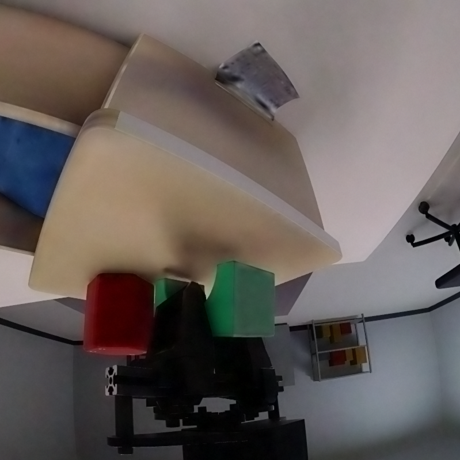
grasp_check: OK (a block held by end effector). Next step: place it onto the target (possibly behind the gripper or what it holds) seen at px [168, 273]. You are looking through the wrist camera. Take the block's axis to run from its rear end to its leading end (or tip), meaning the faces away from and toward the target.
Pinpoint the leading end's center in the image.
(210, 275)

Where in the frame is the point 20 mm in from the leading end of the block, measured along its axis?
(209, 315)

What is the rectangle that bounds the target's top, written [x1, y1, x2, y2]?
[26, 111, 348, 317]

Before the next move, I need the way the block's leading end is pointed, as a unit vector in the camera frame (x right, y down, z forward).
[0.02, -0.99, 0.15]

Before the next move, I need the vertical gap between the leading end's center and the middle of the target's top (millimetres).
9 mm

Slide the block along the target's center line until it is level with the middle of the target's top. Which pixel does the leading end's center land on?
(209, 259)

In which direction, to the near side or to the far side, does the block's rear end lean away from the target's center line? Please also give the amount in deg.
far side, 10°

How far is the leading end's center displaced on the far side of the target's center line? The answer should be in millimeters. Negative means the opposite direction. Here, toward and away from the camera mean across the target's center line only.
-17

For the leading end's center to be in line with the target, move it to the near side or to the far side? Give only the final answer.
far side

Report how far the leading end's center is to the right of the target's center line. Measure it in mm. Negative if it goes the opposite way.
22

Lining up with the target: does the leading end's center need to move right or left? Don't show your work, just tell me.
left
